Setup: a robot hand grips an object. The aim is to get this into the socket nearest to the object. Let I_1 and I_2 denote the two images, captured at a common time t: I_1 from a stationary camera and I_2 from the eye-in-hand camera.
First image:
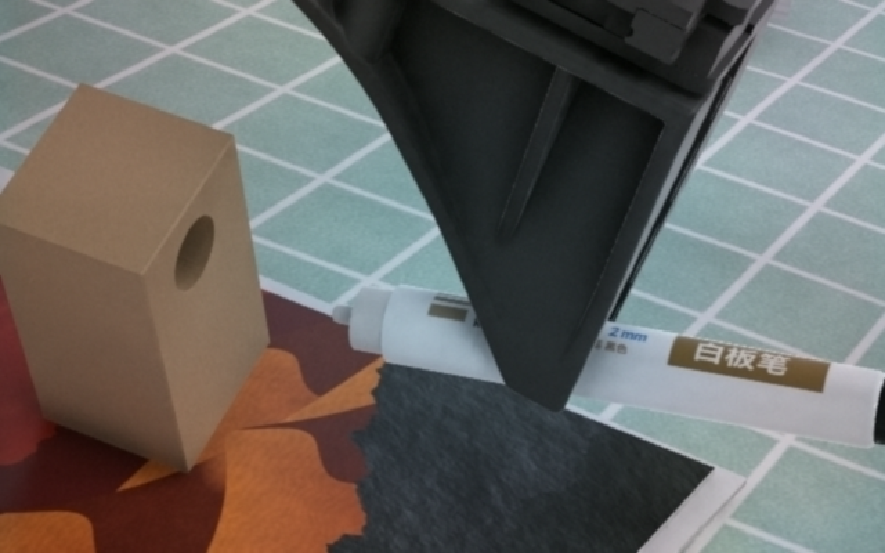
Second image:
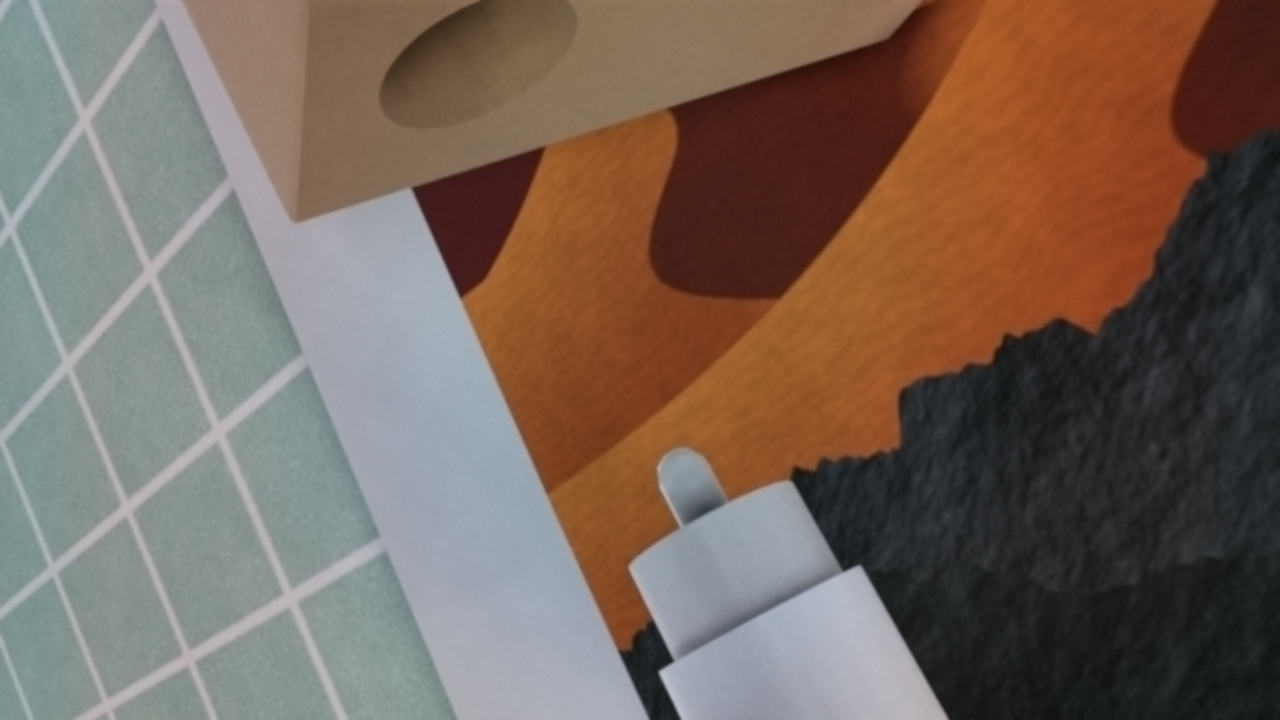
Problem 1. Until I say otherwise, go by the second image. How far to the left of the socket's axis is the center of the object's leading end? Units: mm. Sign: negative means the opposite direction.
1.1
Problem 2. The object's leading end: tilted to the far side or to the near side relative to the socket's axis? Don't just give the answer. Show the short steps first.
Leading end at (671, 451)
10 mm back along its center line: (737, 576)
If it were straight, that would be at (738, 575)
The difference has a component of 2.0 px to the near side
At about 1.27 px/mm, that's 2.0 / 1.27 = 1.6 mm
Its rear end leans asin(1.6 / 10) = 9° that way, so its leading end points to the far side
=> far side
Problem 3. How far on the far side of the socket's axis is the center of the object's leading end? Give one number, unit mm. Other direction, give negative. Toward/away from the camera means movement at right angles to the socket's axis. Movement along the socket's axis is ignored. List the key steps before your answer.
The second image: leading end at (671, 451), socket at (481, 64)
The first image: leading end at (332, 311), socket at (194, 253)
Let g be the gap along the axis, d the offset away from the second image's camera, and s the offset to the right in the second image
s ≈ -1.1 mm
In the second image it looks 29.7 mm out along the axis: 0.89 g + 0.46 d = 29.7
In the first image it looks 1.7 mm across the axis (down is positive): 0.99 d + 0.1 s = 1.7
Solving: g = 32.4 mm, d = 1.8 mm
=> 1.8
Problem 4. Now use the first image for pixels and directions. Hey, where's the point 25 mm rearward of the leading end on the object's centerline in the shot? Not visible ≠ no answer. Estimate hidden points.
(451, 333)
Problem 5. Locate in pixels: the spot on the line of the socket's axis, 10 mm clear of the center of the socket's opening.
(238, 268)
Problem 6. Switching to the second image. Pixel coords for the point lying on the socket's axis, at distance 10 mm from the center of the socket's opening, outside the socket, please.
(541, 175)
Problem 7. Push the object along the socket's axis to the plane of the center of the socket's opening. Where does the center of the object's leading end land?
(473, 81)
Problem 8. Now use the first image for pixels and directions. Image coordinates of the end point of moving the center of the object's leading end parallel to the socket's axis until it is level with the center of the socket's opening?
(189, 260)
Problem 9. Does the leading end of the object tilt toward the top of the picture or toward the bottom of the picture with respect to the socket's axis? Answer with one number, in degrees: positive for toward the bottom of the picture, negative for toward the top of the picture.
9
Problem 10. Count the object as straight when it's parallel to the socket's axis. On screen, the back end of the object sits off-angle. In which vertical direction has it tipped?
Up
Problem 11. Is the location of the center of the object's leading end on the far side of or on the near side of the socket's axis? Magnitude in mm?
1.3 mm to the near side
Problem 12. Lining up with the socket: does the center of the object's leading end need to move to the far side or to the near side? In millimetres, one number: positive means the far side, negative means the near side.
1.3
